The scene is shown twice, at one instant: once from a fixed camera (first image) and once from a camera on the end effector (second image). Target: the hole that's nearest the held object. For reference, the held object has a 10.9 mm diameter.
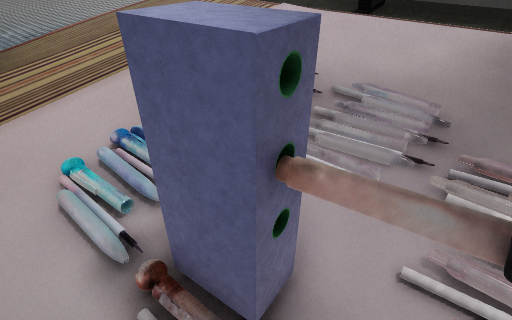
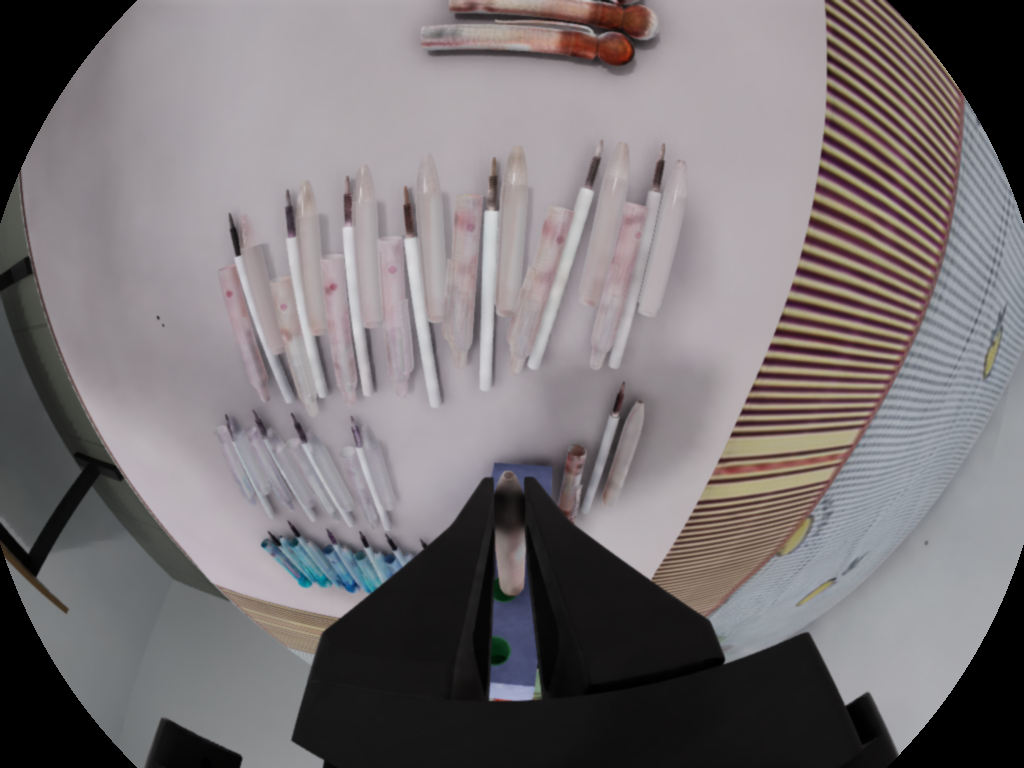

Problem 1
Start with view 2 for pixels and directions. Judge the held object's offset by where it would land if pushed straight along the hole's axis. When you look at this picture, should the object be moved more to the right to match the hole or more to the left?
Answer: left
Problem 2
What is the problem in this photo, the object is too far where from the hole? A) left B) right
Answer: B
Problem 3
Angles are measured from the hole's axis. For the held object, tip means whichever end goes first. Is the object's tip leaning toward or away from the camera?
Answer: It's leaning away from the camera.
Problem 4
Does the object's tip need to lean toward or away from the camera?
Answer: It needs to lean toward the camera.
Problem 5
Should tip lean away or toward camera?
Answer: toward
